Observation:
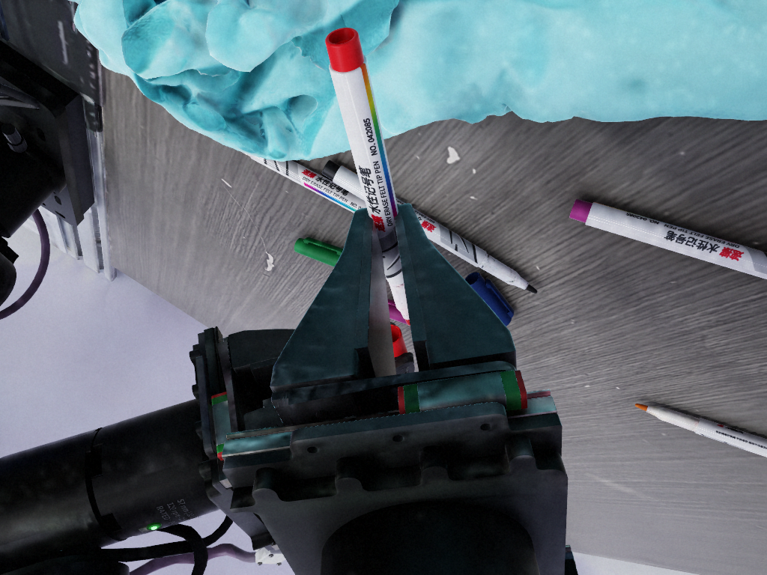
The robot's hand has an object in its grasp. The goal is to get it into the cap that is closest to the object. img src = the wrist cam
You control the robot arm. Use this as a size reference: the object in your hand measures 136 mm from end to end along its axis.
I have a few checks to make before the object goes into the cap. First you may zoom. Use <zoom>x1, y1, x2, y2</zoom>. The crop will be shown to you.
<zoom>360, 280, 480, 400</zoom>
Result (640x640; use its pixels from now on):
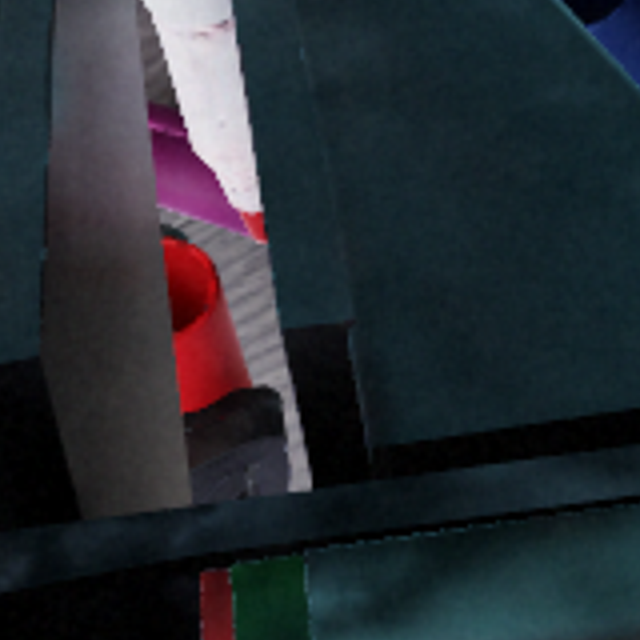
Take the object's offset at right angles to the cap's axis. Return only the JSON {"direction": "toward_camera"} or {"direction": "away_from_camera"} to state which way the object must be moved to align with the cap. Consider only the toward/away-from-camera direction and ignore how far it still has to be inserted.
{"direction": "toward_camera"}
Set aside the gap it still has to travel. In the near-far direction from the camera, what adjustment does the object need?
Move it nearer the camera.
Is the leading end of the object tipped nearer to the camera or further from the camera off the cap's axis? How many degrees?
0 degrees
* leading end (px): (266, 237)
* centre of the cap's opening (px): (155, 288)
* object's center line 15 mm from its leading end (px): (241, 135)
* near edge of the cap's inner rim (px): (167, 334)
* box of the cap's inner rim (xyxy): [102, 243, 209, 335]
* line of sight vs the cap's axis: 34 degrees
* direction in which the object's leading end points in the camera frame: [0.16, 0.59, 0.79]
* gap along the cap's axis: 1 mm
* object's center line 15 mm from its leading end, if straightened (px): (241, 134)
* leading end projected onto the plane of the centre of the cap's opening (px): (268, 246)
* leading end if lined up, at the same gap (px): (153, 280)
